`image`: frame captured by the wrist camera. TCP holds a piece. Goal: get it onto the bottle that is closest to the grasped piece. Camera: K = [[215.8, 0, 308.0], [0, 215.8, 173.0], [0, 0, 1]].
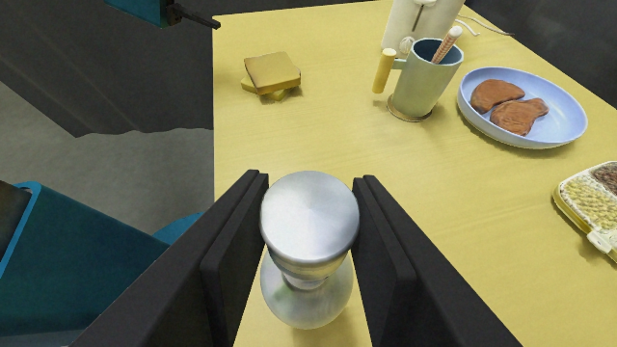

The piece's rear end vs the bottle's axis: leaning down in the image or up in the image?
up
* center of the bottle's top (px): (306, 253)
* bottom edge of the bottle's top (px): (306, 286)
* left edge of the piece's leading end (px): (267, 237)
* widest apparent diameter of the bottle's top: 62 px
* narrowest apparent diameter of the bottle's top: 58 px
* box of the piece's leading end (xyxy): [267, 202, 348, 281]
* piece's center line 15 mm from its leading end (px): (309, 220)
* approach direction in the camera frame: [-0.01, 0.53, 0.85]
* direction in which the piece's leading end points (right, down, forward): [-0.02, 0.60, 0.80]

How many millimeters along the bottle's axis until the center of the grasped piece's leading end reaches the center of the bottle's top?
Unclear from nearly end-on: probably 18 to 30 mm. A look from the side would help.
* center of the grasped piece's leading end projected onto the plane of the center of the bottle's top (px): (307, 253)
